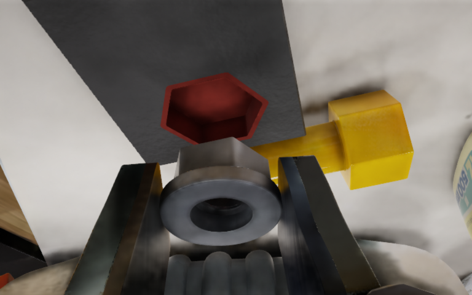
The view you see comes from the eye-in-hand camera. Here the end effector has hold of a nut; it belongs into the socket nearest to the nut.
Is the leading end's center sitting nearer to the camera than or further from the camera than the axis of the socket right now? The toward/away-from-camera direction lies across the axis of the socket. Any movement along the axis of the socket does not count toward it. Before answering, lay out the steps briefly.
Leading end at (219, 168), socket at (212, 114)
Gap along the axis ≈ 17.8 mm
Pushed straight in, it lands at (215, 106)
Its miss has a component of 7.7 px nearer to the camera
Scale that way ≈ 2.77 px/mm
Offset = 7.7 / 2.77 = 2.8 mm
Final answer: Nearer

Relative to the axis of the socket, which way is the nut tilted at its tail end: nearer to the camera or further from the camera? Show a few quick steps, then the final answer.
If it were straight, the nut would be seen about 56° from end-on
It's seen about 51° from end-on
Its tail end leans 56 - 51 = 5° nearer to the camera, so its leading end points further from the camera
Final answer: Nearer

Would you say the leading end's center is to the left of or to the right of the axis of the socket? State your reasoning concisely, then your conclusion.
Leading end at (219, 168), socket at (212, 114)
Gap along the axis ≈ 17.8 mm
Pushed straight in, it lands at (215, 106)
Its miss has a component of 3.6 px to the right
Scale that way ≈ 4.16 px/mm
Offset = 3.6 / 4.16 = 0.9 mm
Final answer: Right

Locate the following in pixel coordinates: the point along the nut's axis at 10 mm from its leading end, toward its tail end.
(220, 208)

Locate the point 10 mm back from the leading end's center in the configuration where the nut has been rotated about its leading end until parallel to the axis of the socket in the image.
(221, 210)

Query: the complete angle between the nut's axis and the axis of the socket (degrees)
5
